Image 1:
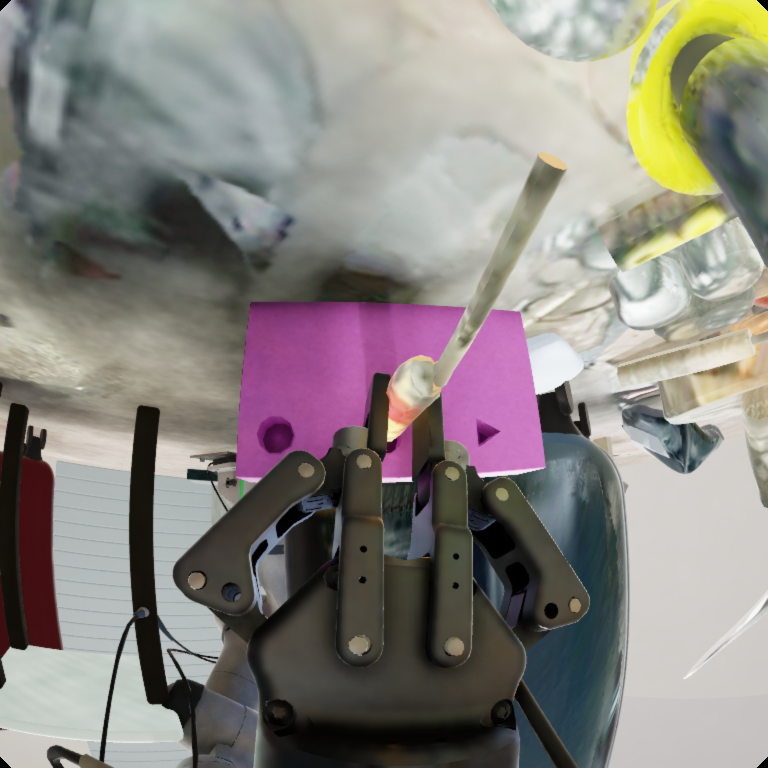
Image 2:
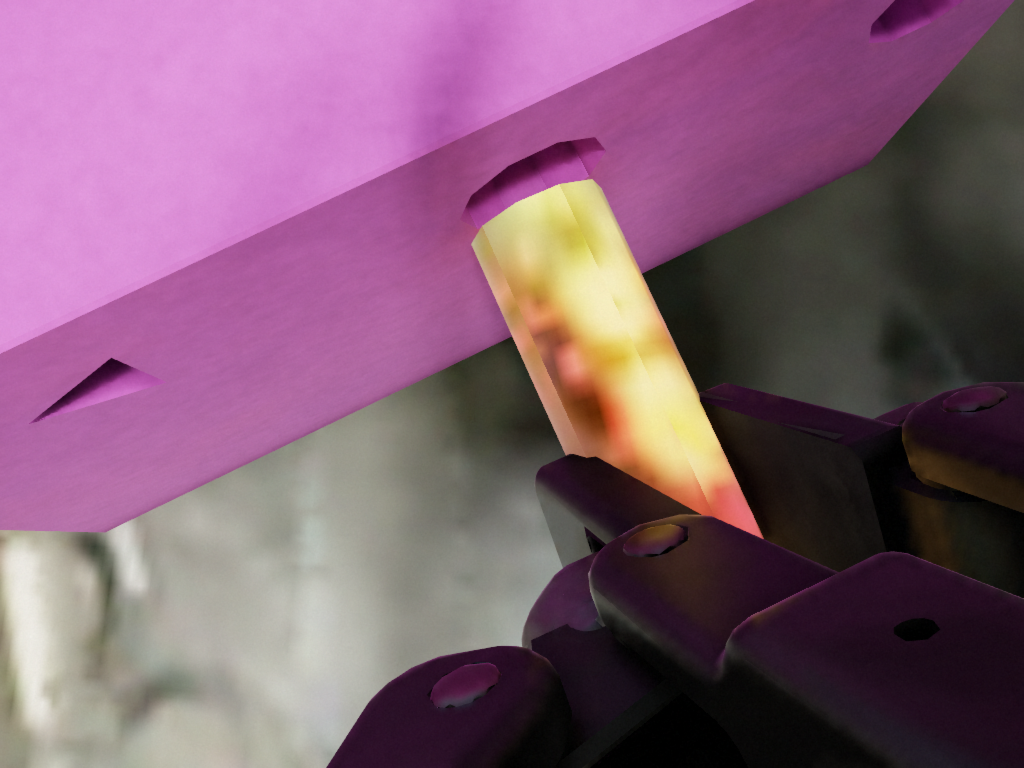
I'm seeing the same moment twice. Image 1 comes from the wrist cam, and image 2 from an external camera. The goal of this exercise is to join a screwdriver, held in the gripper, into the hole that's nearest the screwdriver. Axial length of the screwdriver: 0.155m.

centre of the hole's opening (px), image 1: (384, 434)
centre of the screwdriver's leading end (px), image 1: (385, 425)
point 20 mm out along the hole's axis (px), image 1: (389, 426)
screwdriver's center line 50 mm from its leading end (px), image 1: (406, 391)
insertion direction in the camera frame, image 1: [-0.13, 0.32, 0.94]
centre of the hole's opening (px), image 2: (533, 185)
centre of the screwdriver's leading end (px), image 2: (535, 214)
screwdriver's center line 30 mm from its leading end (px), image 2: (634, 431)
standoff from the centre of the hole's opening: 2 mm
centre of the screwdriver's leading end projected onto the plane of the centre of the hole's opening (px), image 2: (528, 200)
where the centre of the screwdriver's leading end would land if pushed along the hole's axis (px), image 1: (385, 426)
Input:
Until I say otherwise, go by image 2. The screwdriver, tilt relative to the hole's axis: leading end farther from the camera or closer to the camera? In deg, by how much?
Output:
closer, 2°
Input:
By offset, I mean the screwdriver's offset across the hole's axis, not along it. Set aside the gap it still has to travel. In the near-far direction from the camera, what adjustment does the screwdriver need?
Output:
Move it nearer the camera.
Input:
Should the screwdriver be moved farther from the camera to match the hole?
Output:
No
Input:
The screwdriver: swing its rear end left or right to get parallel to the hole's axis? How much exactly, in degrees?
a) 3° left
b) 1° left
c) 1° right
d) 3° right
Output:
d
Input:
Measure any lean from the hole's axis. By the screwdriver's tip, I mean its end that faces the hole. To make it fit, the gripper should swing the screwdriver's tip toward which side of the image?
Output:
Left
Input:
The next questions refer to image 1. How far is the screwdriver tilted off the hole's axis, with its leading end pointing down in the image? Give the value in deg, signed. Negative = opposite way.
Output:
3
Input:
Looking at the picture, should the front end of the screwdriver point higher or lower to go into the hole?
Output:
higher
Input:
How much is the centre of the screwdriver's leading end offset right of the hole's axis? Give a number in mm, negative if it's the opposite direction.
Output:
0
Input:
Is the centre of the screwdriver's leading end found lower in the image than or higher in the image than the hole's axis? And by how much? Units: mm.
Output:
higher, 5 mm
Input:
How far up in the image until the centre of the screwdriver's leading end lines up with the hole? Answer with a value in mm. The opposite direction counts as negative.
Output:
-5
